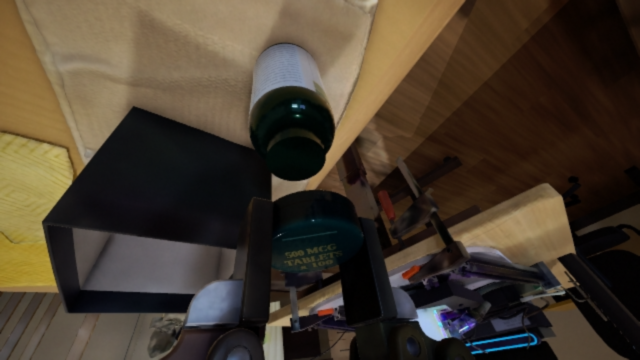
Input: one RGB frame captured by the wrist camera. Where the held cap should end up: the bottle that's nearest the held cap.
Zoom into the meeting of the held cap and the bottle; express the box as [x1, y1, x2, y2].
[210, 100, 400, 290]
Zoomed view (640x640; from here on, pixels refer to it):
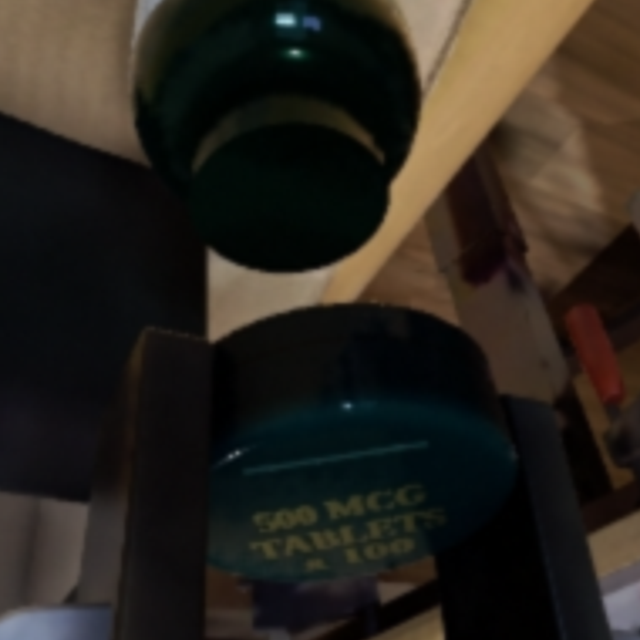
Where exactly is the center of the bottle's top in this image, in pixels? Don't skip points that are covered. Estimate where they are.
(291, 205)
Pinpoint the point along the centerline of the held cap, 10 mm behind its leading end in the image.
(342, 479)
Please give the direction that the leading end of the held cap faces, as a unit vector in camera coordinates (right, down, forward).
[-0.14, -0.72, 0.68]
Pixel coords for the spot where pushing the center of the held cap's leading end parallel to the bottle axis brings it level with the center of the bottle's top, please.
(307, 213)
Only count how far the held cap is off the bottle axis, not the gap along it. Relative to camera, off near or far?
Far
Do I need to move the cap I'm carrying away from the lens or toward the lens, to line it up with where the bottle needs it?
I need to move it toward the lens.
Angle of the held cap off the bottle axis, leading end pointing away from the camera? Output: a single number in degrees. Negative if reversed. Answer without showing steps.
1
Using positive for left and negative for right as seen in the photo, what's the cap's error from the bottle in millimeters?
-2.3 mm
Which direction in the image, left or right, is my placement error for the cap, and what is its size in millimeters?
Right, 2.3 mm
